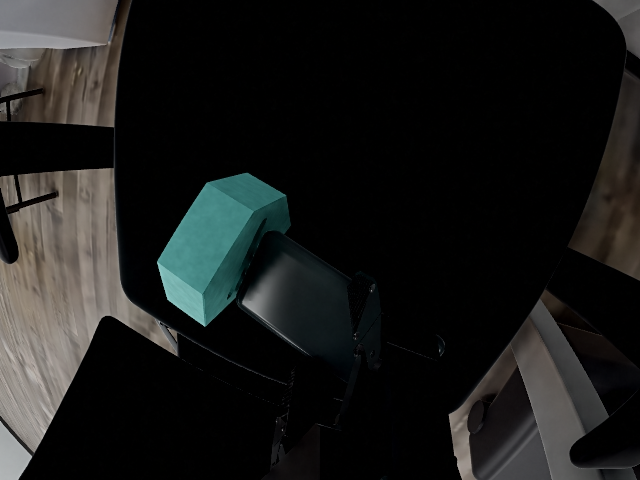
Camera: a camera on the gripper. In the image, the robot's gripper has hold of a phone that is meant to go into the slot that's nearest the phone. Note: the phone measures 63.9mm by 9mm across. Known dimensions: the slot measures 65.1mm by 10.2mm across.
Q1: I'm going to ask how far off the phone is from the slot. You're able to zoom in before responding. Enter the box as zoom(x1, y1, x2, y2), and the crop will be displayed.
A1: zoom(180, 140, 380, 340)
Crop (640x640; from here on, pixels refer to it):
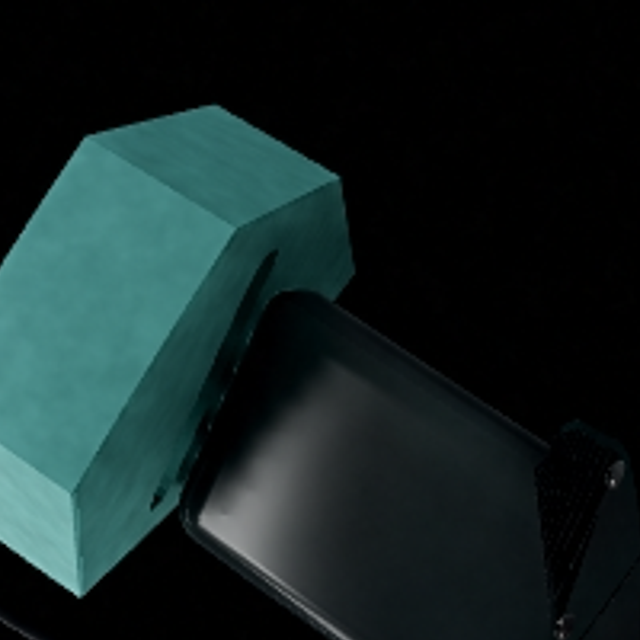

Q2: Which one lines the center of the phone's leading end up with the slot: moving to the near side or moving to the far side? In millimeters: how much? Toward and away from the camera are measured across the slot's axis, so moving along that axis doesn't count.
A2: Can't tell exactly from this view: probably between 16 mm to the near side and 3 mm to the near side. I'd look again from closer, or from another side.

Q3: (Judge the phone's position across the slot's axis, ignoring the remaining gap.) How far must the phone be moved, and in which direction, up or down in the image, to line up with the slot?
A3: 1 mm up

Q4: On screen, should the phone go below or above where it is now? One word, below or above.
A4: above

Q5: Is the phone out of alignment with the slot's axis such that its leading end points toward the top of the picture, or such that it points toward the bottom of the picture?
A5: Up

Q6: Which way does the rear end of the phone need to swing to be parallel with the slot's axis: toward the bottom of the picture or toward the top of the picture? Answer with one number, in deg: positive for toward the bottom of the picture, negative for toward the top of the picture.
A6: -3

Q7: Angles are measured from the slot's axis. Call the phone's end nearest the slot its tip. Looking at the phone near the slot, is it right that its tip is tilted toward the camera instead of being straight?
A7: No

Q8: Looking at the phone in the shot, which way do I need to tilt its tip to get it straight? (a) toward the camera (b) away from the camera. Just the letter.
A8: a
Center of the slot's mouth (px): (208,388)
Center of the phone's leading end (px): (222,403)
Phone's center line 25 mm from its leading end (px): (320,473)
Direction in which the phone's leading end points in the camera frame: [-0.82, -0.53, 0.19]
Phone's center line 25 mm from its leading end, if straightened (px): (326,468)
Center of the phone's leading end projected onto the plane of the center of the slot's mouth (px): (212,396)
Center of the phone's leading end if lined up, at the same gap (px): (219,395)
